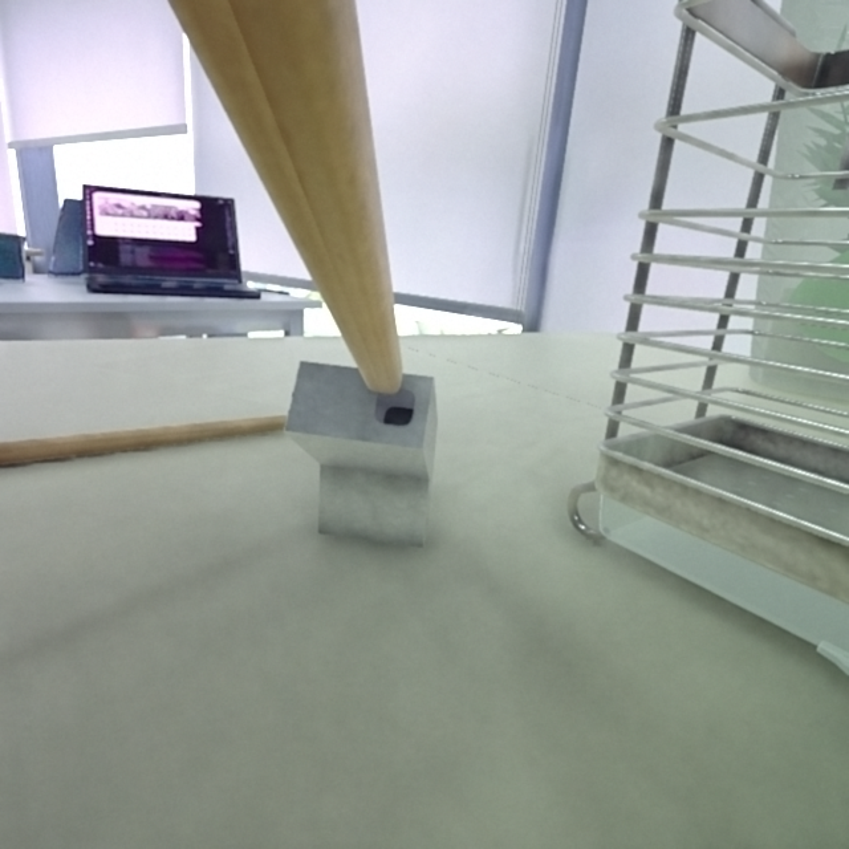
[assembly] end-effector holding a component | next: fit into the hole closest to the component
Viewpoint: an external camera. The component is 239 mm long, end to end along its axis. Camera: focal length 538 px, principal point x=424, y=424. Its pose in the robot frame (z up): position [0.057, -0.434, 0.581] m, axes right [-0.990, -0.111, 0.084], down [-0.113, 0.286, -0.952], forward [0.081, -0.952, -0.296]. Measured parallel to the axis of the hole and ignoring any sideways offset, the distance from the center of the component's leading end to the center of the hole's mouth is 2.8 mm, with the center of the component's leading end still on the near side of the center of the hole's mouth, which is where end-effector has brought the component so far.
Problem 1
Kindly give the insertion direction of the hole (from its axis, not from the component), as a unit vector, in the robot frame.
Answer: [0.00, -0.84, -0.54]
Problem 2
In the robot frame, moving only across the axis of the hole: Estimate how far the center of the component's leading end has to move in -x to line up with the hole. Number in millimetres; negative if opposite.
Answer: 2.6
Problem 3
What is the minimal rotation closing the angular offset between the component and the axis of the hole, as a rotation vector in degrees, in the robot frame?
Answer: [9, 2, -4]
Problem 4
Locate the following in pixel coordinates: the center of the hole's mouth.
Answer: x=394, y=406
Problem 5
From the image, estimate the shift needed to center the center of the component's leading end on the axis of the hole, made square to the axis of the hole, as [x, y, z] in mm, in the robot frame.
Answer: [-2.6, 3.0, -4.6]
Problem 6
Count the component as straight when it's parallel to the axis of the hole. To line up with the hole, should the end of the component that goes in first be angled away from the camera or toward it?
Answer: toward
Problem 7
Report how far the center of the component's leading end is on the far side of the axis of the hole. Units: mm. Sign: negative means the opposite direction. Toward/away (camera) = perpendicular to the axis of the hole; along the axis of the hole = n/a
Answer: 6.1
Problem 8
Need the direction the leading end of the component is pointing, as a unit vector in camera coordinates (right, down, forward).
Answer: [-0.01, 0.11, 0.99]
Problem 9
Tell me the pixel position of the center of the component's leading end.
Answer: x=385, y=377
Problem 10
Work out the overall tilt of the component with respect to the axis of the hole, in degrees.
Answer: 10
